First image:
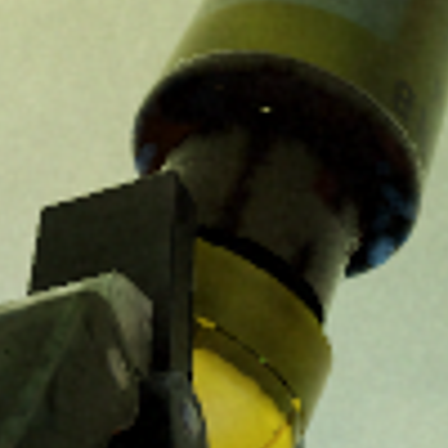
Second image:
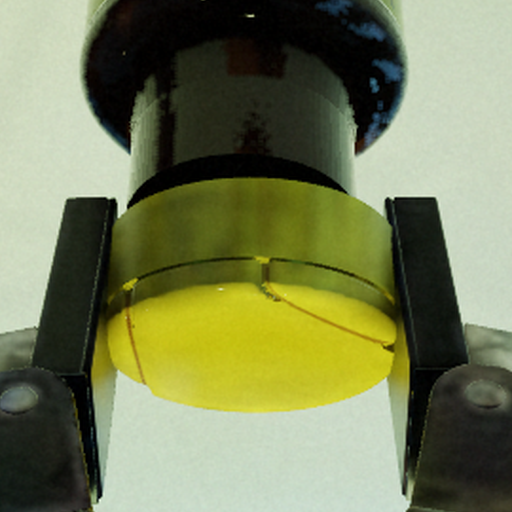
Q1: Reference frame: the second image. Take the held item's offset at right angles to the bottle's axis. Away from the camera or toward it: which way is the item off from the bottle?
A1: away
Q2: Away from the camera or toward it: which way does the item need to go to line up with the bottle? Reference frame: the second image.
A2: toward
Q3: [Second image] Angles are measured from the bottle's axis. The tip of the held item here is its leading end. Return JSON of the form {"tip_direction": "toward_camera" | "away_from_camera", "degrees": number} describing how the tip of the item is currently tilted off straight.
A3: {"tip_direction": "toward_camera", "degrees": 6}
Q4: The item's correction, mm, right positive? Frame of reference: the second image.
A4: -2 mm
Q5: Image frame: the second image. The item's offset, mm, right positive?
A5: 2 mm
